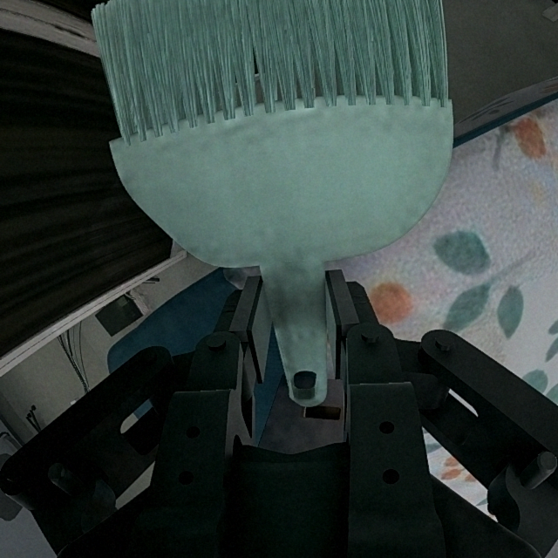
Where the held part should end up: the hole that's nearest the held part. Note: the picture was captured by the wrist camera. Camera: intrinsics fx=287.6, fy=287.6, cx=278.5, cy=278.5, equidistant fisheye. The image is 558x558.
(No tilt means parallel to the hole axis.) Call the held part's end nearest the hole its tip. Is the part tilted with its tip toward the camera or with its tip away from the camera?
It's tilted 9° with its tip away from the camera.
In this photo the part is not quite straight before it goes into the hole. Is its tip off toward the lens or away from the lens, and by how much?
Away from the lens, 9°
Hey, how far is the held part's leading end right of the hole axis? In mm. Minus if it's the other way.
-7
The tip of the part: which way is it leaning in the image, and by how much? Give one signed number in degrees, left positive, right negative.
-5°
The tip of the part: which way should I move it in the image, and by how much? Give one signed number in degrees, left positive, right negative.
5°
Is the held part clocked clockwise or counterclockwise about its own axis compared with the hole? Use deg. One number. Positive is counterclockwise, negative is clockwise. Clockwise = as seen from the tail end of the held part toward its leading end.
7
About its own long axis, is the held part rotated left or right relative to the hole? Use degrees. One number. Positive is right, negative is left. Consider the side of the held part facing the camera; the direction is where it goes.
7
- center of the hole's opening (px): (322, 412)
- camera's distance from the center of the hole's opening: 15.9 cm
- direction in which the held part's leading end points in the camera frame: [0.13, 0.88, 0.46]
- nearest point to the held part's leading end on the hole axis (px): (323, 401)
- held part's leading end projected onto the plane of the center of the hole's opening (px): (309, 412)
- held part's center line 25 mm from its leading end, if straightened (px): (312, 363)
